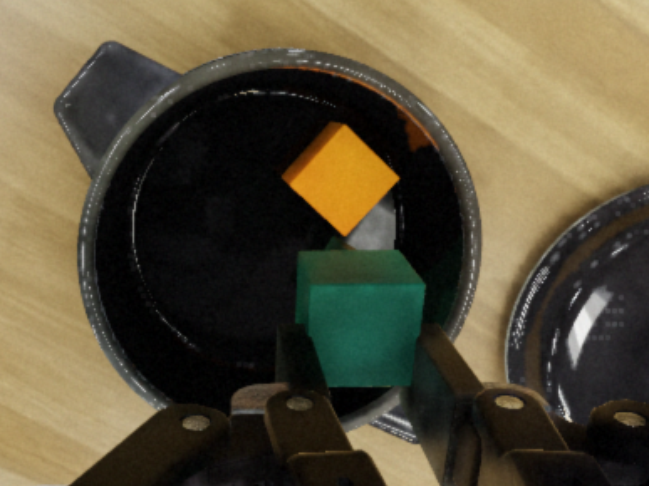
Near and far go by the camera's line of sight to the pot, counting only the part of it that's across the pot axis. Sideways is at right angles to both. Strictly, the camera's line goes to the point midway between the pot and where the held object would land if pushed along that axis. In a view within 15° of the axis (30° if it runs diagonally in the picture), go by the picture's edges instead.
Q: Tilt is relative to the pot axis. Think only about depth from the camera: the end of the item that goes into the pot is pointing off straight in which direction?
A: Toward the camera
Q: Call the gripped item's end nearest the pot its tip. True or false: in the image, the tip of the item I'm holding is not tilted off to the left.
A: True
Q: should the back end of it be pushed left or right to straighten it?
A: right
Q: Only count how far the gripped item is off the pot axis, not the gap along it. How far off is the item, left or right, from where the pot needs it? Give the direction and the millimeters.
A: 10.7 mm right
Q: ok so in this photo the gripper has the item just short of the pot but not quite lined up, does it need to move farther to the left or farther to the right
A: farther to the left
